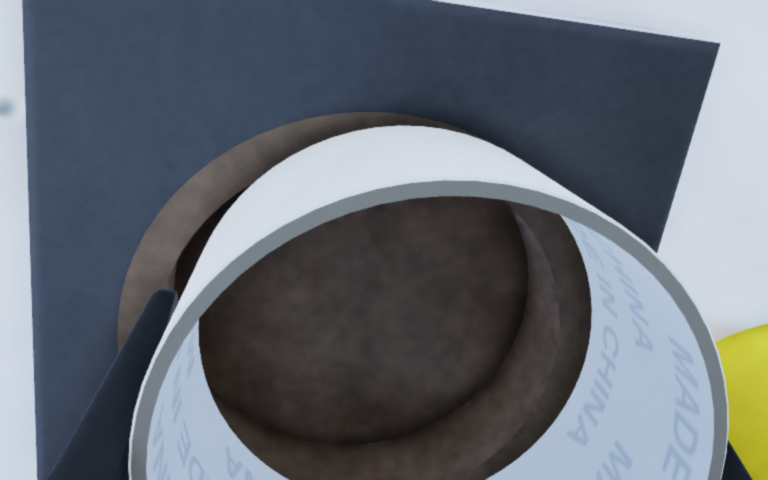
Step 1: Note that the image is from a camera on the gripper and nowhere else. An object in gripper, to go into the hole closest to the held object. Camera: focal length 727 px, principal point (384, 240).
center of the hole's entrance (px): (364, 347)
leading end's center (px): (399, 335)
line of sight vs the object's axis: 25 degrees
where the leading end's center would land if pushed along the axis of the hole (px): (394, 316)
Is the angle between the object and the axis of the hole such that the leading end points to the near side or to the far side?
far side
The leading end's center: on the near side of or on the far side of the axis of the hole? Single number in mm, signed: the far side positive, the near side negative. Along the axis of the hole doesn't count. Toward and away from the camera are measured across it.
-5.6
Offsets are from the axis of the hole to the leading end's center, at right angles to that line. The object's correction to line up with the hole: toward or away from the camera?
Away
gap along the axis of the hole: 7.7 mm
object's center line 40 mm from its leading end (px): (433, 452)
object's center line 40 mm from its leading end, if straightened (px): (436, 474)
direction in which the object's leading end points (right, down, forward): [-0.10, -0.28, 0.95]
